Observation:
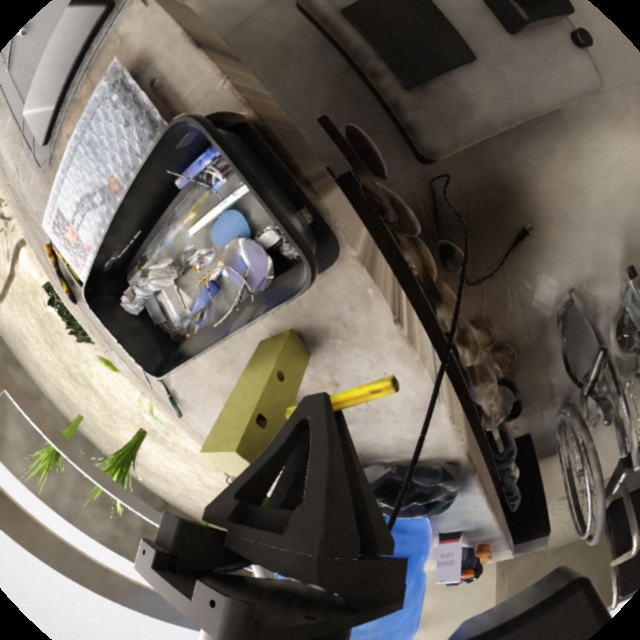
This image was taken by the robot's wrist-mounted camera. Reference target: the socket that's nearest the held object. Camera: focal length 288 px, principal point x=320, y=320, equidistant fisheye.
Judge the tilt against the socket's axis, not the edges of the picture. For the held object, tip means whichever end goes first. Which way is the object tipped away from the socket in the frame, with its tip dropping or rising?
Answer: dropping
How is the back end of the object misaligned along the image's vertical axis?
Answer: Tilted up
